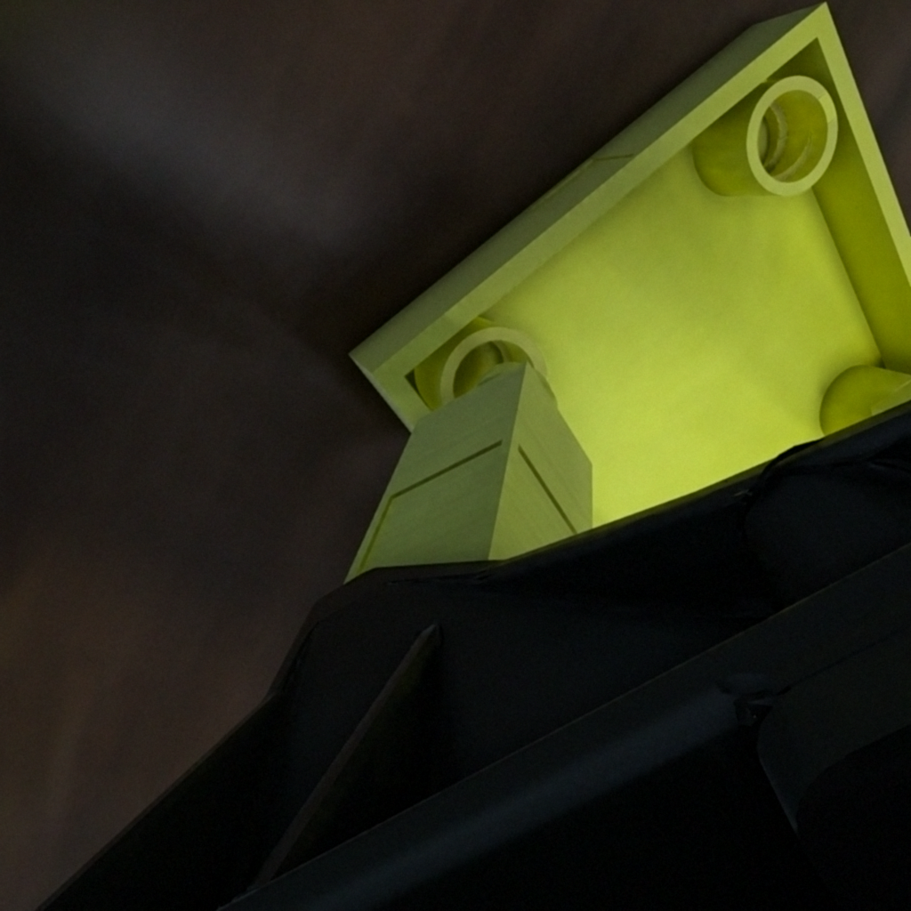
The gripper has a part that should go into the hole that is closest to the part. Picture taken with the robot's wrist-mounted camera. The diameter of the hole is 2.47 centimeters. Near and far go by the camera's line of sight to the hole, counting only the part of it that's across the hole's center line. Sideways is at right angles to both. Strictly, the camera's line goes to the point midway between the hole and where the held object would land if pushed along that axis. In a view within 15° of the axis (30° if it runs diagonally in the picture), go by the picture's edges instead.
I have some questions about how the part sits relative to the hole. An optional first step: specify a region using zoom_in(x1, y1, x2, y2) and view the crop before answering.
zoom_in(230, 200, 740, 710)
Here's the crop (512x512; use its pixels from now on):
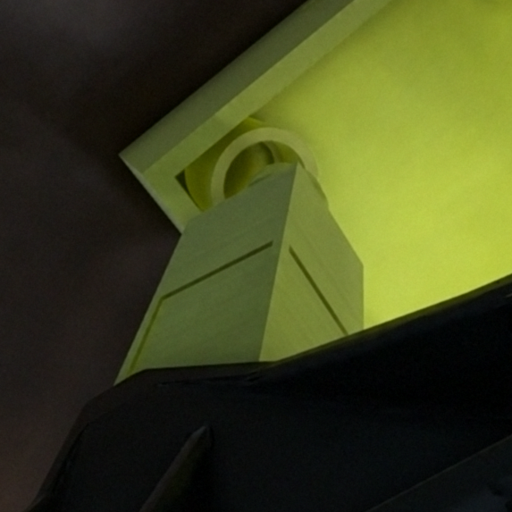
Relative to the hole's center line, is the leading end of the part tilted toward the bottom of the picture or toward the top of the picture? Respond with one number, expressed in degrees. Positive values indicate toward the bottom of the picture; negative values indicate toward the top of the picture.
-23
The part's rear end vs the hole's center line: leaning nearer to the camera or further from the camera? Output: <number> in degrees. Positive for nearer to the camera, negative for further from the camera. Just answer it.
19
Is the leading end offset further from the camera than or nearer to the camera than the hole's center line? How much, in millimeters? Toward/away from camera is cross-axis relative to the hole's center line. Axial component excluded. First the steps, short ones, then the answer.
Leading end at [284, 198], hole at [266, 185]
Gap along the axis ≈ 12.5 mm
Pushed straight in, it lands at [266, 188]
Its miss has a component of 1.6 px further from the camera
Scale that way ≈ 3.28 px/mm
Offset = 1.6 / 3.28 = 0.5 mm
Answer: Further, 0.5 mm
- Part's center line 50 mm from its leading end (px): [263, 296]
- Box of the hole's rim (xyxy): [223, 140, 306, 228]
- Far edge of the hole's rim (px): [301, 204]
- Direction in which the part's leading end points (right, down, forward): [0.15, -0.47, 0.87]
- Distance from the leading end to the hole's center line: 0.8 mm
